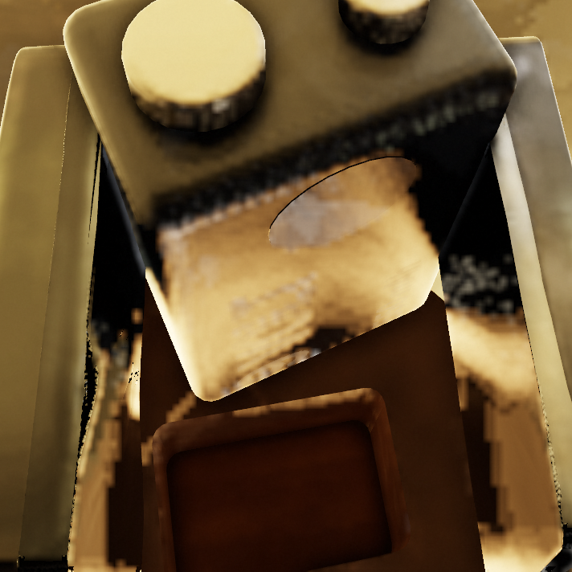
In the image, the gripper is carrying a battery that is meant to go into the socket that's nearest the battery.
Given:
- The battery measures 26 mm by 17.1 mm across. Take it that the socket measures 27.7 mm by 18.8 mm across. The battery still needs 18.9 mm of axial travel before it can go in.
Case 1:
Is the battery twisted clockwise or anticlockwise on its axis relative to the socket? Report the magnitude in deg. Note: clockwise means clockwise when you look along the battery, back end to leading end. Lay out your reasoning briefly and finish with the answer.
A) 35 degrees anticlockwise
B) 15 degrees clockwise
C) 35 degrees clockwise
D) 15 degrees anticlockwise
Across its leading end, its midline runs from (170, 335) to (394, 239)
Matched to the socket, that would run from (162, 305) to (404, 267)
So it's rolled about 15° anticlockwise
=> D
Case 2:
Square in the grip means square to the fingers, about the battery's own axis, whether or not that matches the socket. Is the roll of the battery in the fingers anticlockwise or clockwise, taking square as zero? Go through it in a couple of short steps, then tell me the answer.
Across its leading end, its midline runs from (170, 335) to (394, 239)
Square in the fingers, that would run from (162, 291) to (407, 280)
So it's rolled about 22° anticlockwise
=> anticlockwise
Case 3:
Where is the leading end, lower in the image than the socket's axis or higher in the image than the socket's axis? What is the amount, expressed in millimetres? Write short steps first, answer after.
Leading end at (286, 286), socket at (280, 486)
Gap along the axis ≈ 18.9 mm
Pushed straight in, it lands at (283, 338)
Its miss has a component of 147.2 px toward the top of the picture
Scale that way ≈ 8.48 px/mm
Offset = 147.2 / 8.48 = 17.4 mm
=> higher, 17.4 mm
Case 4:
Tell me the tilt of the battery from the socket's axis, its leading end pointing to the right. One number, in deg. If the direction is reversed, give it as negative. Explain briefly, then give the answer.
Leading end at (286, 286)
30 mm back along its center line: (289, 151)
If it were straight, that would be at (294, 152)
The difference has a component of 4.6 px to the left
At about 12.97 px/mm, that's 4.6 / 12.97 = 0.4 mm
Its back end leans asin(0.4 / 30) = 1° that way, so its leading end points to the right
=> 1
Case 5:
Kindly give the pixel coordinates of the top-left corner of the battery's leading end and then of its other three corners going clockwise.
(141, 265), (360, 176), (430, 306), (201, 411)
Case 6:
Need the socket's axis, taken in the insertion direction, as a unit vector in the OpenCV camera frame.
[-0.09, 0.46, 0.88]
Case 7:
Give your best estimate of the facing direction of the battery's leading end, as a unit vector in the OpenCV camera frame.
[-0.08, 0.46, 0.88]
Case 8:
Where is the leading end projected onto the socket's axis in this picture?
(283, 455)
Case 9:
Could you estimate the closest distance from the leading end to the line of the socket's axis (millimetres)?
17.4 mm
